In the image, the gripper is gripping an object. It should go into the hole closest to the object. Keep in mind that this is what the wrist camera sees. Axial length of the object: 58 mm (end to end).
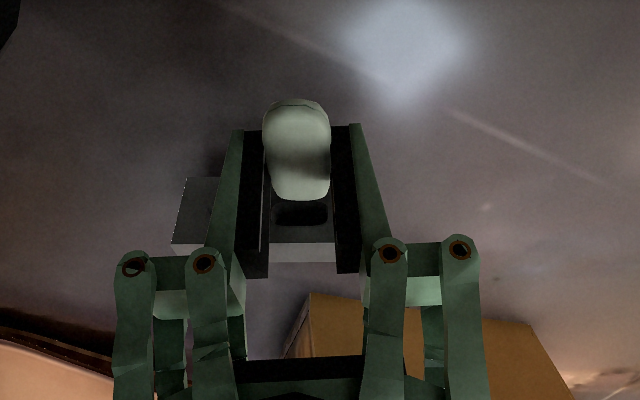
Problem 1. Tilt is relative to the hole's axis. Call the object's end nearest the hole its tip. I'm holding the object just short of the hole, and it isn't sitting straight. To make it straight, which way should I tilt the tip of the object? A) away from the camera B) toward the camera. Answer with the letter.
B
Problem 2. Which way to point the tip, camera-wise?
Toward the camera.
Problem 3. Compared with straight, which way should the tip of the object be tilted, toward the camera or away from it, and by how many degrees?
Toward the camera, 4°
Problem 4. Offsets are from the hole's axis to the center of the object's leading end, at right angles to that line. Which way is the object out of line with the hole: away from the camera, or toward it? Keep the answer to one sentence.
It is out of line away from the camera.
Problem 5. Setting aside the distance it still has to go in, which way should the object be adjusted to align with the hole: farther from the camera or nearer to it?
Nearer
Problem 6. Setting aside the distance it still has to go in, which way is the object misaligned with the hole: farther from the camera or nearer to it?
Farther
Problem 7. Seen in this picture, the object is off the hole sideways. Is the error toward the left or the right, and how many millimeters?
Toward the right, 2 mm
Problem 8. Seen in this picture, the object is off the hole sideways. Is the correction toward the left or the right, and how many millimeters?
Toward the left, 2 mm
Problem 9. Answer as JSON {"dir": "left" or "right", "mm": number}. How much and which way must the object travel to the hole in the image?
{"dir": "left", "mm": 2}
